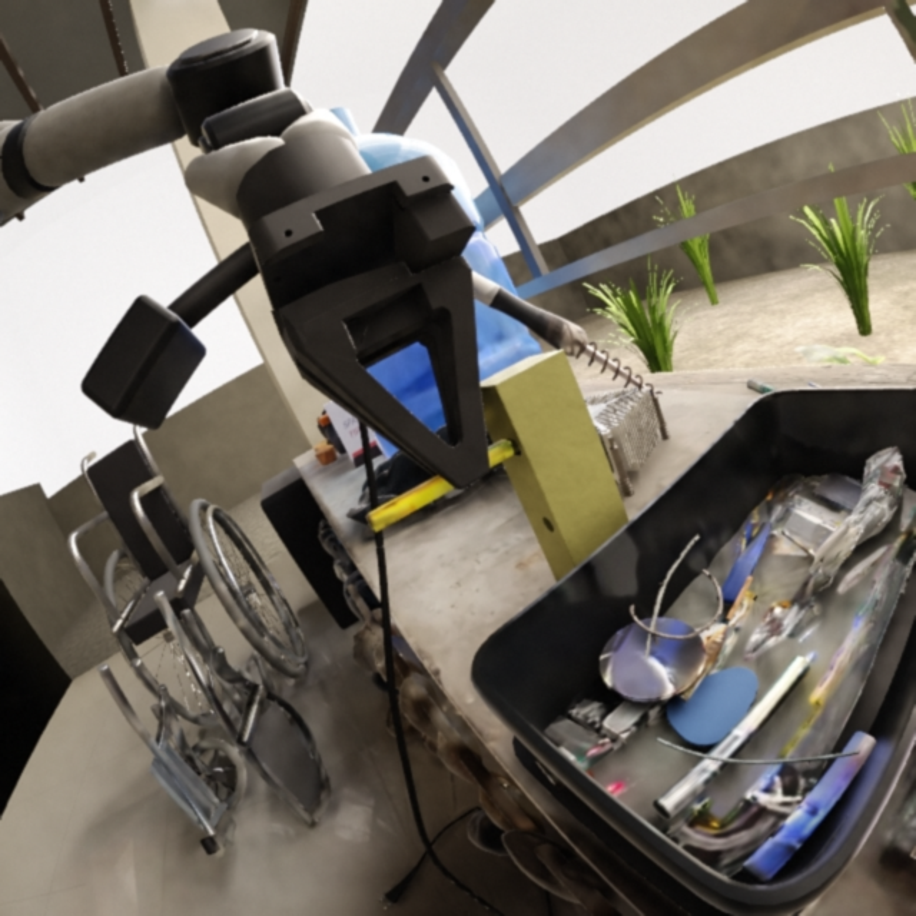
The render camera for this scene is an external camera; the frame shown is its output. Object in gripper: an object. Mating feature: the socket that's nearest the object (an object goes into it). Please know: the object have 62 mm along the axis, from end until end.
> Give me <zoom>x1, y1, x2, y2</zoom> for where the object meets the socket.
<zoom>430, 370, 580, 520</zoom>
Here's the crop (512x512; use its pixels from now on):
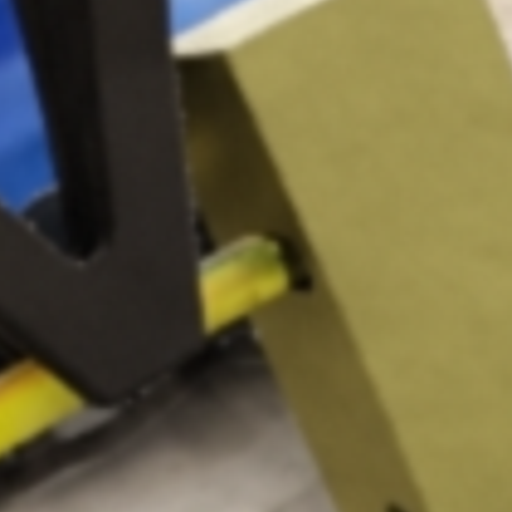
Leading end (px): [273, 257]
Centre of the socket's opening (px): [288, 263]
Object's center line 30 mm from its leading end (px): [49, 385]
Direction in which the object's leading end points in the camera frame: [0.85, -0.47, 0.25]
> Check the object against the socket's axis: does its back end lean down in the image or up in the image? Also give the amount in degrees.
Up, 1°
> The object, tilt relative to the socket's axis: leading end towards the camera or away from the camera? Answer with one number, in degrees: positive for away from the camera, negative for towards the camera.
0
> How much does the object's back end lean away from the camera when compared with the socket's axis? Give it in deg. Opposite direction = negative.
0
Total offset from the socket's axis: 2.3 mm
